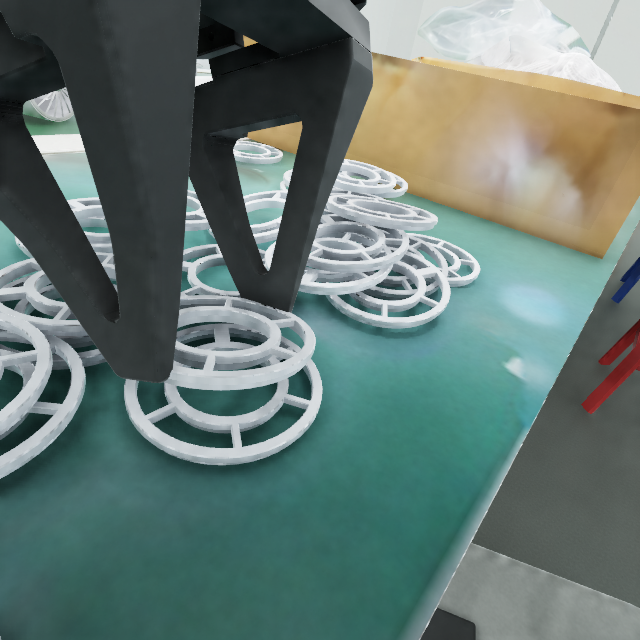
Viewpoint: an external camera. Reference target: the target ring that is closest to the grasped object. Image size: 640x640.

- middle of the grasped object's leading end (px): (219, 342)
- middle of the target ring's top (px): (228, 378)
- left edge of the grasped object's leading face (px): (120, 337)
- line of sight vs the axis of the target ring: 47°
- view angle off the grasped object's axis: 64°
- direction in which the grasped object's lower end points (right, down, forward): [-0.14, 0.92, 0.36]
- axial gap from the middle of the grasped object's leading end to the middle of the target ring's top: 7.5 mm
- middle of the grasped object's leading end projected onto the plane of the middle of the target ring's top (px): (218, 363)
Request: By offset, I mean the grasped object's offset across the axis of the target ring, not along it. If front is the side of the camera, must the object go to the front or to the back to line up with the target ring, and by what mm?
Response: To the front, 6.2 mm.
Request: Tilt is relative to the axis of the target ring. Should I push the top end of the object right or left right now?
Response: Left
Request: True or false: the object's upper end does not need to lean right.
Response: true
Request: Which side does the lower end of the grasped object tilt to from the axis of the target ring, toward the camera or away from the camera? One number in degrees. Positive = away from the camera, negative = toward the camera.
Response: -12
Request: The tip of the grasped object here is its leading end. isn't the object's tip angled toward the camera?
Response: yes
